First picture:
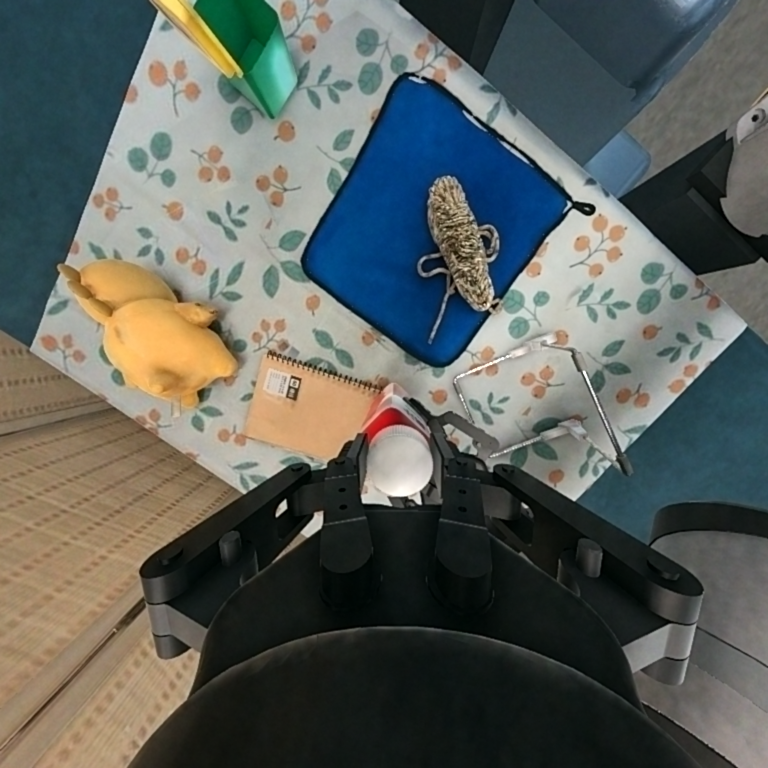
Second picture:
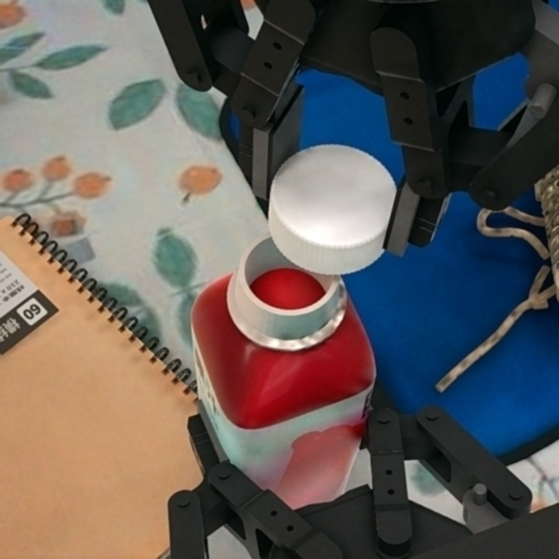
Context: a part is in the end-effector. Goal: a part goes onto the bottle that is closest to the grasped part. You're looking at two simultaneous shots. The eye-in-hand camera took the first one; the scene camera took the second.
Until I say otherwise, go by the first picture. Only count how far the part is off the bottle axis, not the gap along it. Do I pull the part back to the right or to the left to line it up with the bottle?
left

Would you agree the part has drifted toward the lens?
Yes

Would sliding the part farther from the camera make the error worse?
No

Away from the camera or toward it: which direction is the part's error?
Toward the camera.
